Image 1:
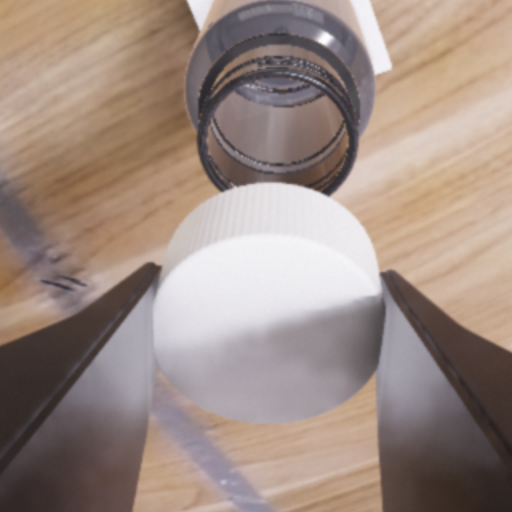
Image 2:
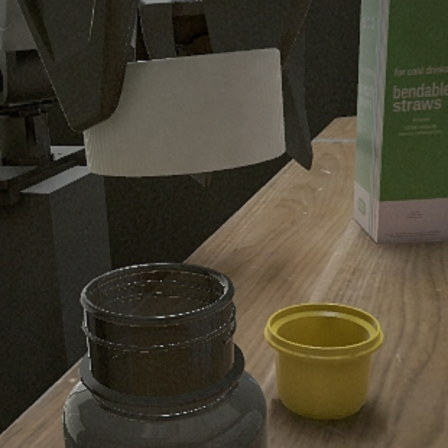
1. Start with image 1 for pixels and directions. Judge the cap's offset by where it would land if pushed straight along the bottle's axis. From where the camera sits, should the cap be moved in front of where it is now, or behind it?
in front
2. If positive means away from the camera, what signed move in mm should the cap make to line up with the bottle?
-11.7 mm
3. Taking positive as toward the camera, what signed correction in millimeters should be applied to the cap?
+11.7 mm
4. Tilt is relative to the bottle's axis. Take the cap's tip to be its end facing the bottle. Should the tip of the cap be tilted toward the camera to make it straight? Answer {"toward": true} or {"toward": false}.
{"toward": true}
